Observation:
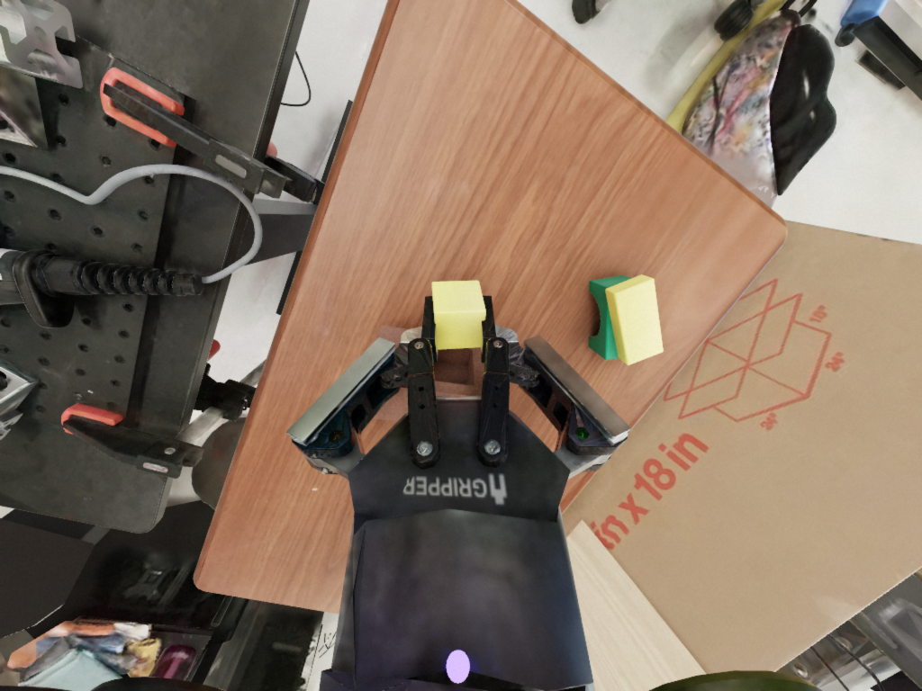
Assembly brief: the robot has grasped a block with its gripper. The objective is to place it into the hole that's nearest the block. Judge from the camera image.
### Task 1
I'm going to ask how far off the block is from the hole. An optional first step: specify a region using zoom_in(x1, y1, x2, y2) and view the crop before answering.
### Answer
zoom_in(380, 260, 520, 400)
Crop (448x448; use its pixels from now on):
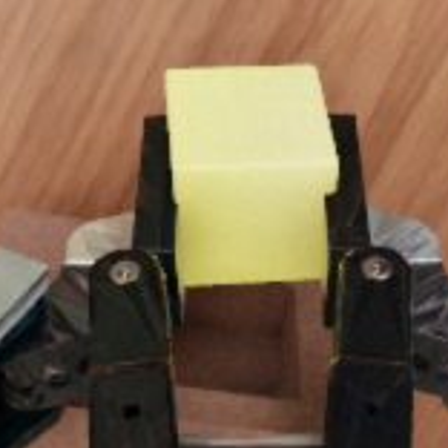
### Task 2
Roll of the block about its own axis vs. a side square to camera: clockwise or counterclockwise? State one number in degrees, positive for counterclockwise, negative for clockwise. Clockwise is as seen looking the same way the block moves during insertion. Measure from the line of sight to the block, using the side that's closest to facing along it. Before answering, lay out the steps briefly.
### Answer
Across its leading end, its midline runs from [175, 234] to [319, 227]
Square to the camera, that would run from [175, 228] to [319, 233]
So it's rolled about 6° counterclockwise
Answer: 6
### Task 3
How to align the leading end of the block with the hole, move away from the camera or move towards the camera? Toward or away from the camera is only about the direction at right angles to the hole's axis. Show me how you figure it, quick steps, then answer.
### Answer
Leading end at [247, 230], hole at [225, 331]
Gap along the axis ≈ 22.4 mm
Pushed straight in, it lands at [224, 306]
Its miss has a component of 23.3 px away from the camera
Scale that way ≈ 3.39 px/mm
Offset = 23.3 / 3.39 = 6.9 mm
Answer: towards
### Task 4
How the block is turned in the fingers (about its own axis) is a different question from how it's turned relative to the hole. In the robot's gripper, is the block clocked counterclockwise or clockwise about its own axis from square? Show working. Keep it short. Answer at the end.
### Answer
Across its leading end, its midline runs from [175, 234] to [319, 227]
Square in the fingers, that would run from [175, 229] to [319, 231]
So it's rolled about 5° counterclockwise
Answer: counterclockwise
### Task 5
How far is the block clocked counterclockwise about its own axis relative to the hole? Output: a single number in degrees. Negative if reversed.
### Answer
5
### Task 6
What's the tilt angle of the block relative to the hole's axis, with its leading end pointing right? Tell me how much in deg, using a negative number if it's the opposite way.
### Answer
11
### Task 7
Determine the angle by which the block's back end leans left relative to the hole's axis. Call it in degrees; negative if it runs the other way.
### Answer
11
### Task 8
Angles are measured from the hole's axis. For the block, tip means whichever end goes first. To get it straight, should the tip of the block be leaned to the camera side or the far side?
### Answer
Lean it 4° to the camera side.
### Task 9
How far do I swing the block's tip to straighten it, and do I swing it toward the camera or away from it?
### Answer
4°, toward the camera
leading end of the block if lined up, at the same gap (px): [248, 255]
